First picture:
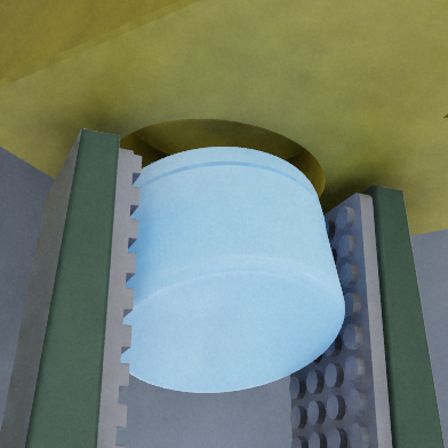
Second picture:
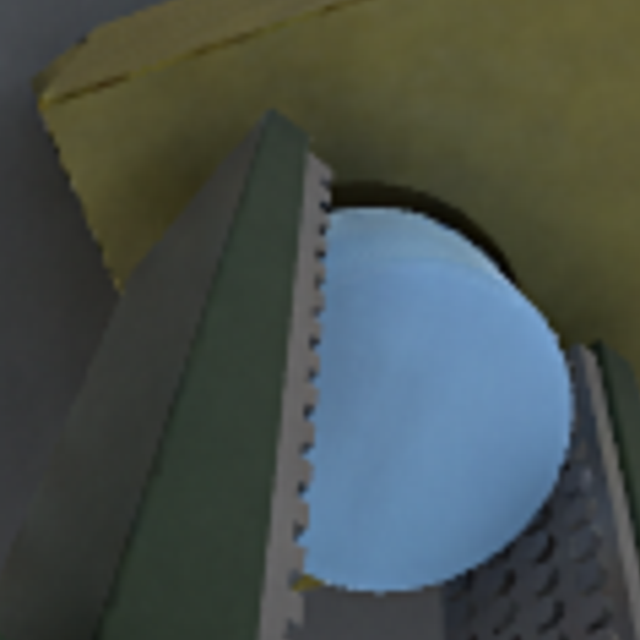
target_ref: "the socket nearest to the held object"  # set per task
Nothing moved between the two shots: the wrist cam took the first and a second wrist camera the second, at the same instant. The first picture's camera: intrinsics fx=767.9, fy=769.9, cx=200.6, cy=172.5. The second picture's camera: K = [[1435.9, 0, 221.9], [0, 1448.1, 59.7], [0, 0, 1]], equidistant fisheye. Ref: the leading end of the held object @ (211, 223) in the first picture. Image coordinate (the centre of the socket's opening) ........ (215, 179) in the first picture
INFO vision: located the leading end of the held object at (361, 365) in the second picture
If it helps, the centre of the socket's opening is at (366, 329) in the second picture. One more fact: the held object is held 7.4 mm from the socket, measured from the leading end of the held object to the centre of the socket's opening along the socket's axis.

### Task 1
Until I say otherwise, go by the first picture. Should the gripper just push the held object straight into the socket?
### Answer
No. Swing the held object's back end 11° to the left and 15° further from the camera, pivoting on its leading end. Then push it straight in.
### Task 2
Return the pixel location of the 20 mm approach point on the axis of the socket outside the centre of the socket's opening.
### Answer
(202, 307)
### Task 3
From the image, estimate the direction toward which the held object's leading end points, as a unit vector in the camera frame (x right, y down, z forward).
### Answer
[-0.10, -0.72, 0.69]
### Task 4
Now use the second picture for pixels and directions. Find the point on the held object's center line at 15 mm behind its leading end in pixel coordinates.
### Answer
(395, 420)
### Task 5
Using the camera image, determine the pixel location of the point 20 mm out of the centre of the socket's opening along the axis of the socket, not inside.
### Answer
(352, 435)
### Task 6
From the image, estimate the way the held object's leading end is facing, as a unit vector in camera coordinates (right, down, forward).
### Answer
[-0.11, -0.12, 0.99]
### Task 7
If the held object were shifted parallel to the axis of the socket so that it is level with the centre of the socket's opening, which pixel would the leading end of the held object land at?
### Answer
(366, 329)
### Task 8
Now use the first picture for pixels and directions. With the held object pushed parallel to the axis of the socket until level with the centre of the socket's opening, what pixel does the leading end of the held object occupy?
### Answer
(215, 179)
